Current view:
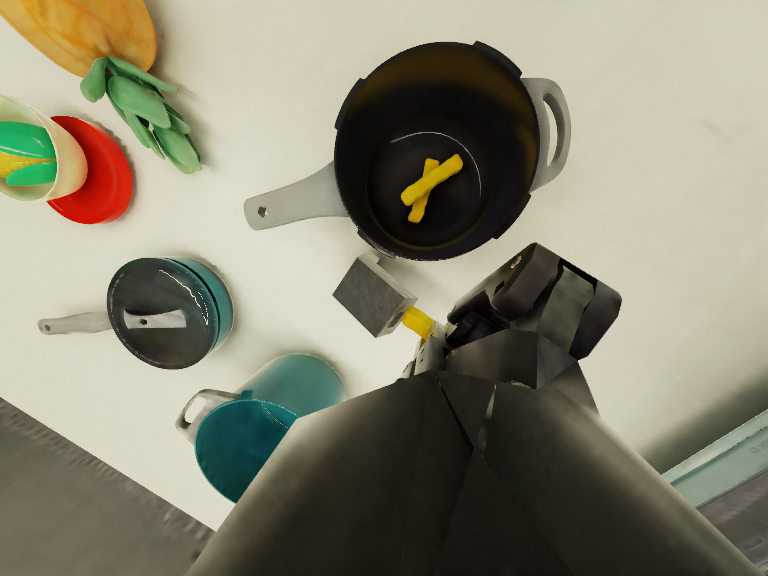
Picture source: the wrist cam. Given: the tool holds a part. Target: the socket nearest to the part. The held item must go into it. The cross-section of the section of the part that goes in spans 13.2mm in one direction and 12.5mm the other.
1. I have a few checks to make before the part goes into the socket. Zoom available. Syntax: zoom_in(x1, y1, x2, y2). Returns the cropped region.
zoom_in(370, 260, 470, 360)
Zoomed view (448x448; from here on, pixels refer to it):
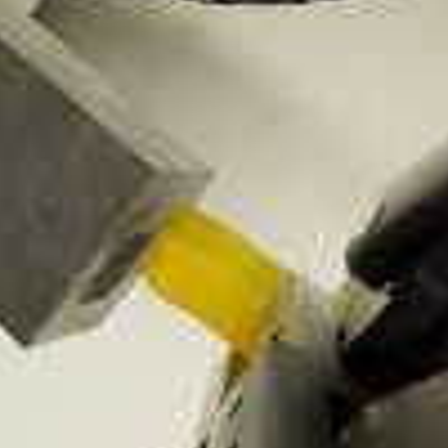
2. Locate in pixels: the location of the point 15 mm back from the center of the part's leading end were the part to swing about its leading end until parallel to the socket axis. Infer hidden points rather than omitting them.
x=230, y=295
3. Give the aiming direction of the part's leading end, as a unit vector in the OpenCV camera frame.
[-0.76, -0.59, 0.27]
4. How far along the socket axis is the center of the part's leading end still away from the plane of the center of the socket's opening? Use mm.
2.5 mm
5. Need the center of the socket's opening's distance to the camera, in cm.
18.2 cm
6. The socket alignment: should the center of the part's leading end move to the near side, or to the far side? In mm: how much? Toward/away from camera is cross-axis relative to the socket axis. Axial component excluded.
Unclear from this view: somewhere between 1.0 mm to the far side and 14.0 mm to the far side. A closer look or another angle would help.
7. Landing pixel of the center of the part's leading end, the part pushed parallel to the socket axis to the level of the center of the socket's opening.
x=146, y=221
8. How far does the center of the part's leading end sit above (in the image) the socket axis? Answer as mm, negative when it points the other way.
8.7
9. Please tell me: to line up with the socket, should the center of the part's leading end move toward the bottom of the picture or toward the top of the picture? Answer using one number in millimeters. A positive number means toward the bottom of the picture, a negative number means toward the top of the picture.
8.7
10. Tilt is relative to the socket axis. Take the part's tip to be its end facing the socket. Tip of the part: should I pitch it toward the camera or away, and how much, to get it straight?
Away, 6°
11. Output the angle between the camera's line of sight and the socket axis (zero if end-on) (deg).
76°
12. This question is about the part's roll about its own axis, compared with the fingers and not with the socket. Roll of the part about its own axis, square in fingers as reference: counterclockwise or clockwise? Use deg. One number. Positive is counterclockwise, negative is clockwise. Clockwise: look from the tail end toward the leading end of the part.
24
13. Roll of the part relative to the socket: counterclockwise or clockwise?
Counterclockwise
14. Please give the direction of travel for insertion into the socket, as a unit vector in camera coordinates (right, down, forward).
[-0.70, -0.61, 0.36]
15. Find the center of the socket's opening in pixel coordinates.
x=116, y=267
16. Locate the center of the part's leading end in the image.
x=158, y=231
